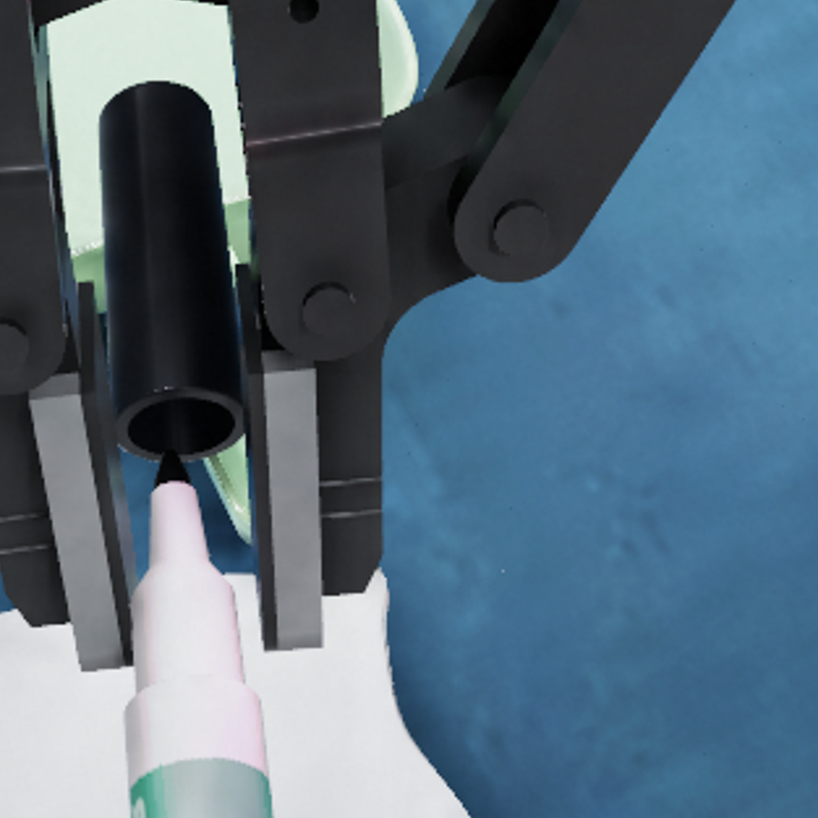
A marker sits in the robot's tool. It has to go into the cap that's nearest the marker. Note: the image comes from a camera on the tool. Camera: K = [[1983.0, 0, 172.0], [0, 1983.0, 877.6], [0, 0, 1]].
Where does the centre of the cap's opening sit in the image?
(181,427)
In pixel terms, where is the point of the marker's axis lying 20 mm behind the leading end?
(182,600)
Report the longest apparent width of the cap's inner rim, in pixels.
108
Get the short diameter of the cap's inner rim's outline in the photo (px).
57
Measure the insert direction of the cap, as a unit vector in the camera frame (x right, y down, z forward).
[-0.07, -0.95, 0.32]
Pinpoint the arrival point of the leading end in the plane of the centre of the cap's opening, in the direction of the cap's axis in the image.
(168,430)
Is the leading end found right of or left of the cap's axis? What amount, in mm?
1.5 mm left
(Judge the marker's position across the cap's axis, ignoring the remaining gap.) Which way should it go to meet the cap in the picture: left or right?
Right
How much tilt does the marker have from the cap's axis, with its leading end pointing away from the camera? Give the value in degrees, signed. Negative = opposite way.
7
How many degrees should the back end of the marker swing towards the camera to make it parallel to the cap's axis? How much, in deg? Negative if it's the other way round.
-7
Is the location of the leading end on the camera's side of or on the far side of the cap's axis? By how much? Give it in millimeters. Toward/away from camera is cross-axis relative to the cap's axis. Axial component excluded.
0.4 mm to the far side
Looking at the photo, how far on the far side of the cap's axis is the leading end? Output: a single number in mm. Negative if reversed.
0.4
